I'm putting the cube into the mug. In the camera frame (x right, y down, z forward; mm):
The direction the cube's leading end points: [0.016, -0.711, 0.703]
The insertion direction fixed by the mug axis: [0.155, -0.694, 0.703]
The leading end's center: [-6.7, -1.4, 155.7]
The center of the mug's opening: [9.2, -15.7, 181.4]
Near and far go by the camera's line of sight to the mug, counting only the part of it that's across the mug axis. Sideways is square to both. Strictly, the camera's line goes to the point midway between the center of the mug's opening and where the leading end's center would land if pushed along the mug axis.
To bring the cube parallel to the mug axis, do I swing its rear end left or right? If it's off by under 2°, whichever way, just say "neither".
left

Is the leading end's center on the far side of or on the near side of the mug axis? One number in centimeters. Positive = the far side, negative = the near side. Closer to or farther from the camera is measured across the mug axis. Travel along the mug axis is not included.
-0.59

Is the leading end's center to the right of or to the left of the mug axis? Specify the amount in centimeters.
1.24 cm left
